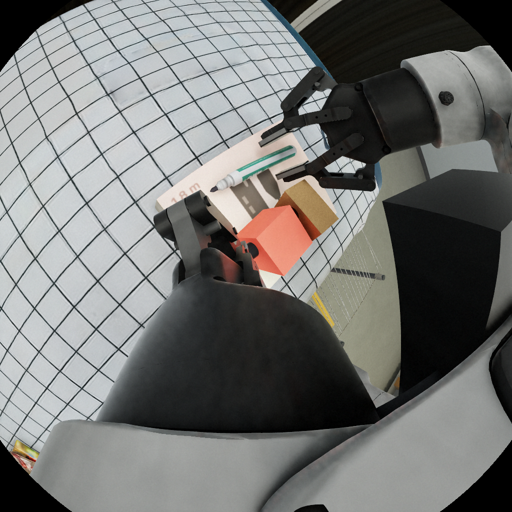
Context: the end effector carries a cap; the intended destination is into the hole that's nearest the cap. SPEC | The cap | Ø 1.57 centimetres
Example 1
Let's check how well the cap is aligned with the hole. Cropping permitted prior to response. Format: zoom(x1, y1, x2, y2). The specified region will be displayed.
zoom(230, 170, 330, 270)
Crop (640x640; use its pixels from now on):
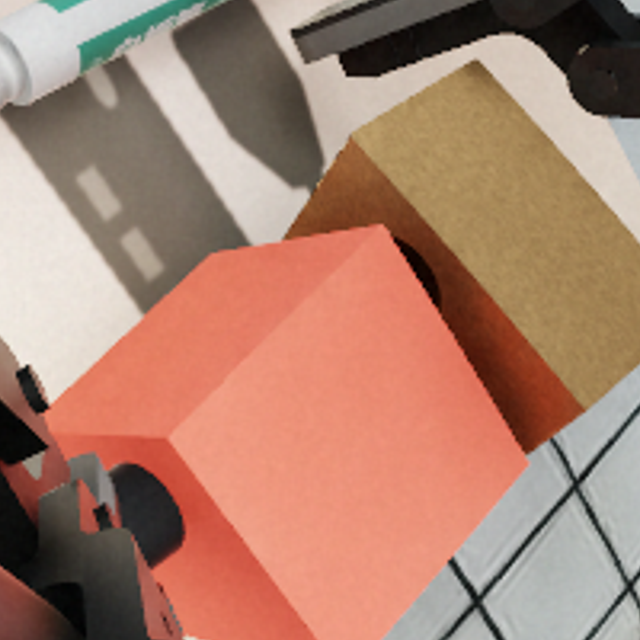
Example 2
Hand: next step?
Tilt the cap's back end 8.8° farther from the camera, pivoting on its leading end. Shift the cap 5.3 mm up in the image and 1.5 mm closer to the camera. Then guide it straight in.
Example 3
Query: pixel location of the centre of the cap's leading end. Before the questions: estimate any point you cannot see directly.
(147, 507)
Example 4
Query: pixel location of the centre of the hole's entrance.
(401, 280)
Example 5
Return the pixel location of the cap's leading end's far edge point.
(125, 522)
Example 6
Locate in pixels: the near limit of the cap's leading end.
(170, 491)
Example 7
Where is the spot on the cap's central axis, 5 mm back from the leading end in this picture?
(123, 524)
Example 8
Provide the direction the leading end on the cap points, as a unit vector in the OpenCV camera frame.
[0.69, -0.52, 0.51]
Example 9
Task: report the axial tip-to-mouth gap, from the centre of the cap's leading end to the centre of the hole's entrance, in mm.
60.0 mm
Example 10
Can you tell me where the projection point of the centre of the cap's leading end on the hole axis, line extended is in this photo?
(129, 476)
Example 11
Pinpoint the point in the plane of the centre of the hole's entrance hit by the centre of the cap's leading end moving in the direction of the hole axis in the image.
(415, 309)
